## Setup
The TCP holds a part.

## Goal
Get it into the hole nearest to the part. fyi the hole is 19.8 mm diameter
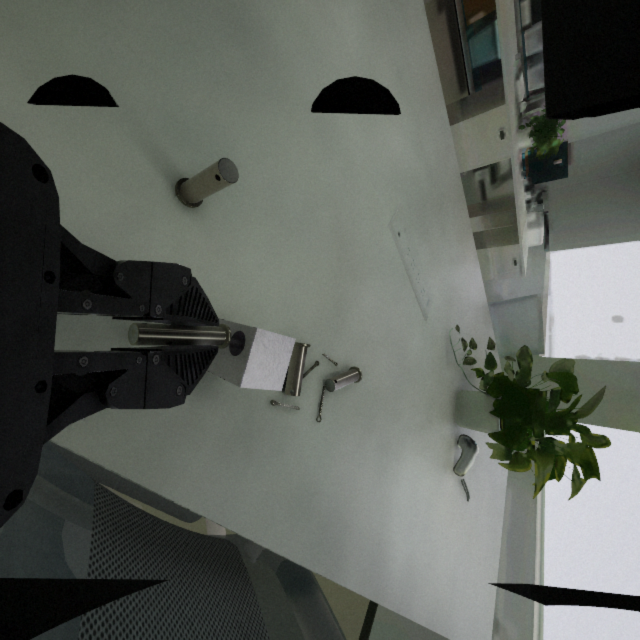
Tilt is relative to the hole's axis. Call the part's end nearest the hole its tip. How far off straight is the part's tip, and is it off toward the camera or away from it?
5.8°, away from the camera
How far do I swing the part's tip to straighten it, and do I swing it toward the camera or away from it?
5.8°, toward the camera
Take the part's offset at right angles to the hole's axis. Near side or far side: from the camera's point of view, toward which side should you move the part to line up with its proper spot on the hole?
Near side
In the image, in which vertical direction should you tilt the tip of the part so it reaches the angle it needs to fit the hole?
Down
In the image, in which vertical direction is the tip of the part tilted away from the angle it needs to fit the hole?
Up
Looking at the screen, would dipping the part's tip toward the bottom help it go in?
Yes
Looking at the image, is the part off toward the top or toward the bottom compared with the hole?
It's off toward the top of the image.
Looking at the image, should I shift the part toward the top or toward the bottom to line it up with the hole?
Shift it toward the bottom of the image.
